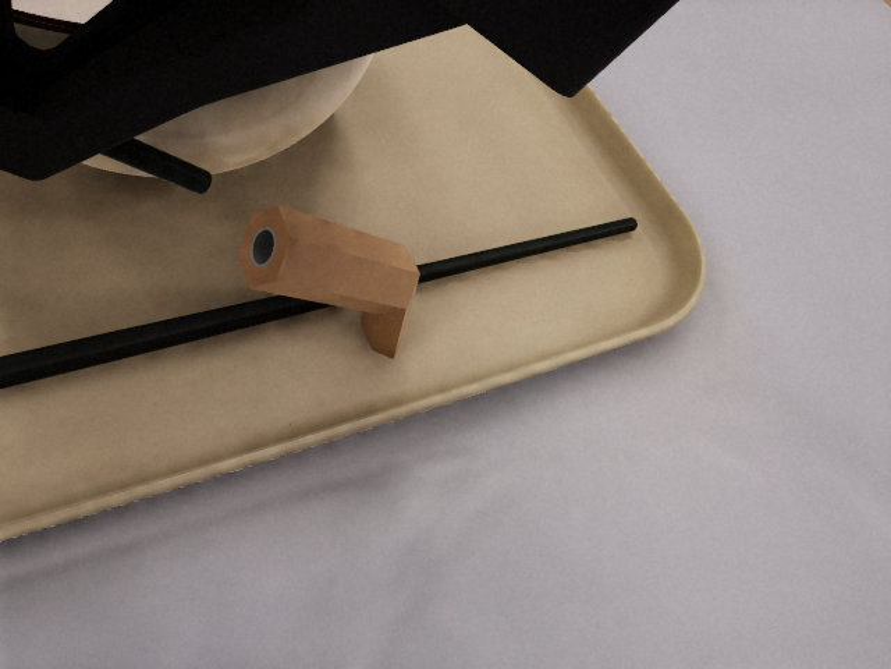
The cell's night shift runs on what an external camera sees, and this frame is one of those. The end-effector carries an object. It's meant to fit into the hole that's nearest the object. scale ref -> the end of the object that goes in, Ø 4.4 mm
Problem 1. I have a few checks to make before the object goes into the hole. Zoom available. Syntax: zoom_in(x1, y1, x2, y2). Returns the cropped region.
zoom_in(90, 130, 300, 340)
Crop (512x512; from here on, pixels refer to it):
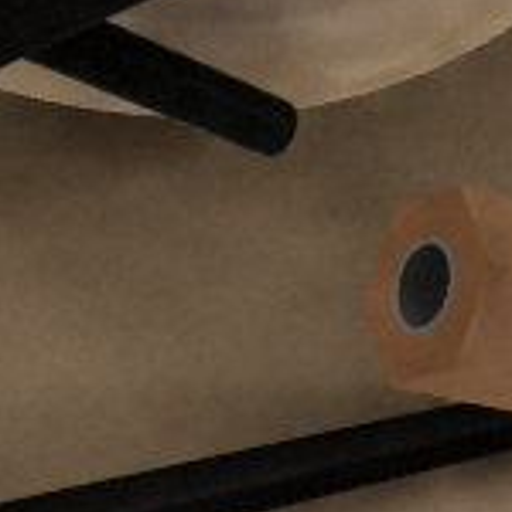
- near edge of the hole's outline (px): (447, 293)
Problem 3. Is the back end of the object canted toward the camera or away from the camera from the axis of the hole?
away
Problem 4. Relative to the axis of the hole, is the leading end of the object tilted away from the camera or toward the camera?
toward
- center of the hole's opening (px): (423, 285)
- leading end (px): (289, 134)
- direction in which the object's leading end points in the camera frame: [0.72, 0.26, 0.65]
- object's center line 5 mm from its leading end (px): (221, 105)
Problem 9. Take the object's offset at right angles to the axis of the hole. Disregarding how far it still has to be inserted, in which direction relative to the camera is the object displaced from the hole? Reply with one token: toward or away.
toward
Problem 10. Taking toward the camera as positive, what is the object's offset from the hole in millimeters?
0.8 mm
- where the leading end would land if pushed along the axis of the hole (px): (455, 186)
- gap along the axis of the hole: 14.4 mm
